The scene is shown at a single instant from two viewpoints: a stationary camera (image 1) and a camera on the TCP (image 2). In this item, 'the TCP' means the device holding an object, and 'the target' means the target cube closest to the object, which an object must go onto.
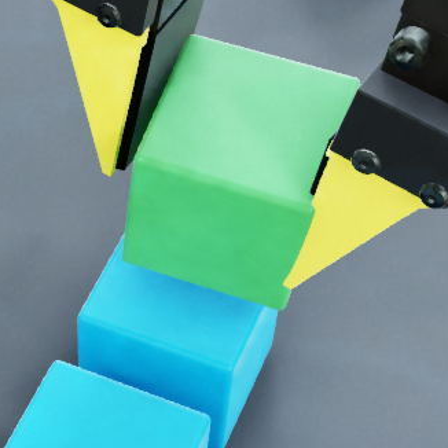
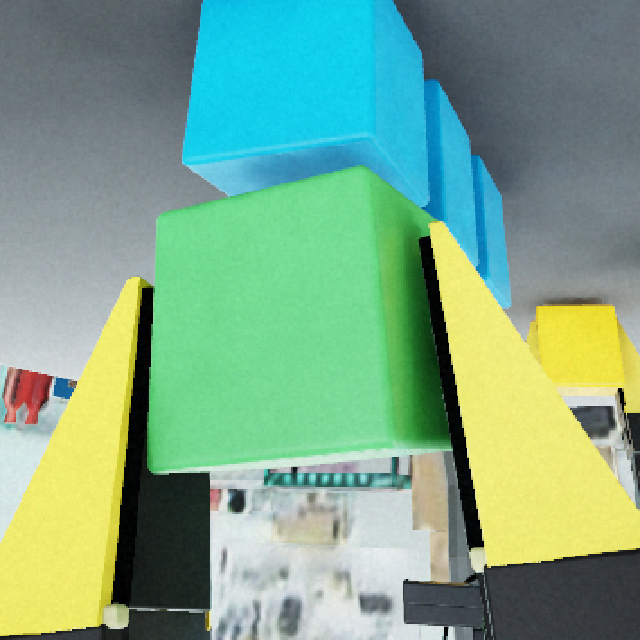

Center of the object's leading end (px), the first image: [224, 224]
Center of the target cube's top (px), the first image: [183, 283]
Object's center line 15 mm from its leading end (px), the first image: [236, 173]
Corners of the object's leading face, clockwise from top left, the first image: [171, 141], [327, 186], [282, 314], [119, 263]
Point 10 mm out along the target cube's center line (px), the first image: [186, 248]
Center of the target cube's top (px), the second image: [312, 187]
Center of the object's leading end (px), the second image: [309, 217]
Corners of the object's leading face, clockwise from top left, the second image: [153, 211], [365, 160], [445, 221], [268, 258]
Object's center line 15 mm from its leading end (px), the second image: [315, 330]
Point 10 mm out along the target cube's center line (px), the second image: [309, 251]
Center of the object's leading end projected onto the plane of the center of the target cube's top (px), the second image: [311, 162]
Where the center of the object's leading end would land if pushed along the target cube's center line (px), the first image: [221, 252]

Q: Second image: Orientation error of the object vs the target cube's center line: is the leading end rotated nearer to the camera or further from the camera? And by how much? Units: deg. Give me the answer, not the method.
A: 1° nearer

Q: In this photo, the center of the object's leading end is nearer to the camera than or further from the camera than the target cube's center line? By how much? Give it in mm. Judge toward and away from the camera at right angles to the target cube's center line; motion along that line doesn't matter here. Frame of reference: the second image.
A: 10.3 mm nearer

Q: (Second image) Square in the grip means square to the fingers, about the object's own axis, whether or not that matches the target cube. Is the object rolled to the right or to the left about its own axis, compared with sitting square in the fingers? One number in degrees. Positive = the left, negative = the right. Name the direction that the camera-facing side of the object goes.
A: +12

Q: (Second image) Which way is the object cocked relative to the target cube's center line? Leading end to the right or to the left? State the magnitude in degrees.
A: 5° left

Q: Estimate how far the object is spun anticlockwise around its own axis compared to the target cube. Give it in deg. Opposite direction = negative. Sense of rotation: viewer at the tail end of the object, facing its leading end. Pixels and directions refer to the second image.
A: +4
